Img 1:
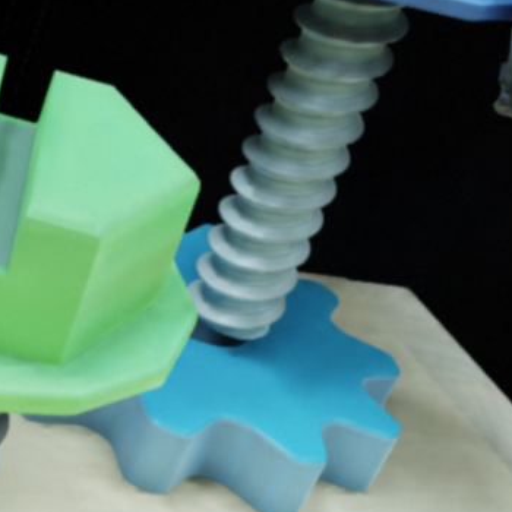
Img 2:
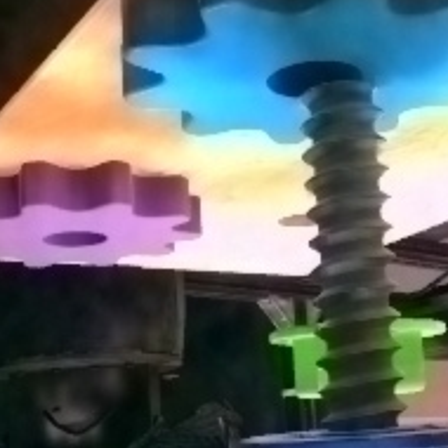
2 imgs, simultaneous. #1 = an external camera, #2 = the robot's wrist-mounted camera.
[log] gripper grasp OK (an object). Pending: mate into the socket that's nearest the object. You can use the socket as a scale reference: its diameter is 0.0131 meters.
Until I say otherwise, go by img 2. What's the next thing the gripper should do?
Swing the object's rear end 5° towards the camera, pivoting on its leading end. Move the object 3 mm left. Then push it straight in.
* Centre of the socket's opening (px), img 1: x=199, y=313
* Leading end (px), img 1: x=224, y=315
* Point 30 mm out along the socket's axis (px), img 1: x=301, y=91
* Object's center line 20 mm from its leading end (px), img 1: x=283, y=171
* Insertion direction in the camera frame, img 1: [-0.31, 0.81, 0.49]
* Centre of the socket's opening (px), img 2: x=314, y=80
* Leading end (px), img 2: x=336, y=89
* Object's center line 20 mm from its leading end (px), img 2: x=346, y=231
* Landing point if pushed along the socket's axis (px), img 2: x=335, y=78
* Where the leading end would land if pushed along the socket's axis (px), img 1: x=219, y=325
